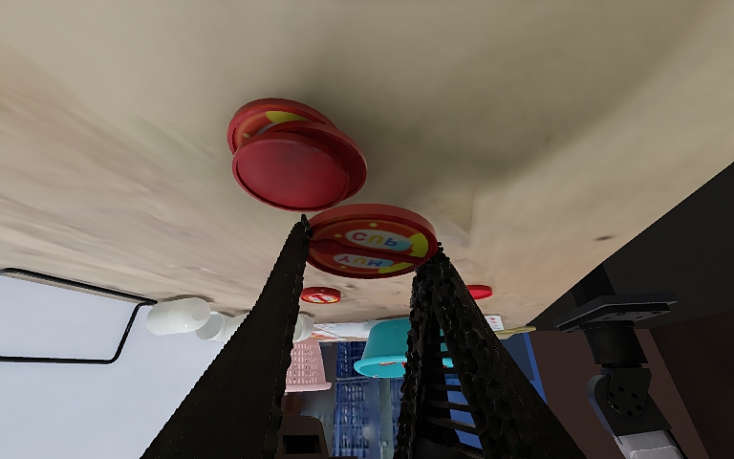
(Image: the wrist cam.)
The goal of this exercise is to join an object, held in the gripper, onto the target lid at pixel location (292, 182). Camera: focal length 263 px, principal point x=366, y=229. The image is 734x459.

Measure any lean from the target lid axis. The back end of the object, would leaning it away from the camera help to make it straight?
Yes
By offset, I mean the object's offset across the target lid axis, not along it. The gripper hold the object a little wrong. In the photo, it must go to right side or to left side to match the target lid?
Left side
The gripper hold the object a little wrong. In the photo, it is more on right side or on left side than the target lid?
Right side
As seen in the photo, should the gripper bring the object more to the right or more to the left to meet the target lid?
It should bring it more to the left.
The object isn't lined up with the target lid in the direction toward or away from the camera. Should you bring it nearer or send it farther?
Farther
